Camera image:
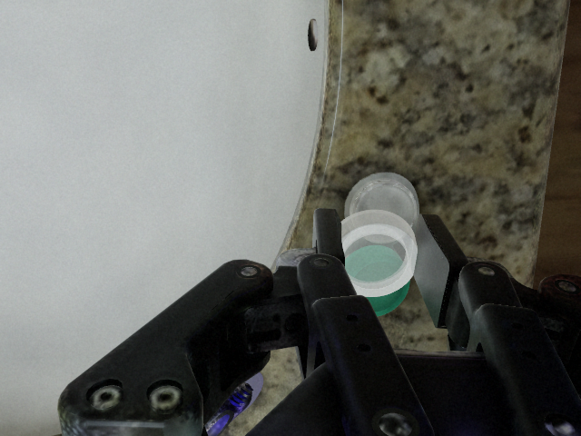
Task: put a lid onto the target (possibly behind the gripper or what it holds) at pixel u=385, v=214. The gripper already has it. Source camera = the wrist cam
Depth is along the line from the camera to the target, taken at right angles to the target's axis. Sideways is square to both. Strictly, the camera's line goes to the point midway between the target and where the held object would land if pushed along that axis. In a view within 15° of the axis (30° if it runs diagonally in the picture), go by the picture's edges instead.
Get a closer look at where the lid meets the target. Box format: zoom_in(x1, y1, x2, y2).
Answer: zoom_in(270, 140, 470, 340)
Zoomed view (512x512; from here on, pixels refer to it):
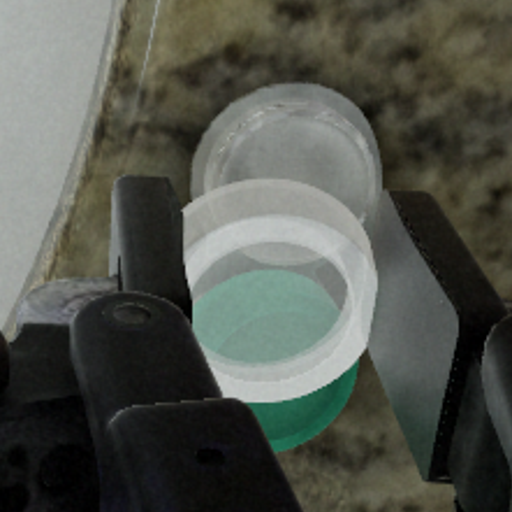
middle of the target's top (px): [294, 190]

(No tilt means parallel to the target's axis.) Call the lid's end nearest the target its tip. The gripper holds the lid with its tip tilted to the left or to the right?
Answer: The tip is tilted to the right.

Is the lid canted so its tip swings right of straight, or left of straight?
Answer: Right
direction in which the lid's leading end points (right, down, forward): [0.01, -0.46, 0.89]

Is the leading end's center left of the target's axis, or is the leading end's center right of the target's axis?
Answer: left
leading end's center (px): [259, 279]
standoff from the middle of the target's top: 28.7 mm
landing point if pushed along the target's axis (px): [217, 201]
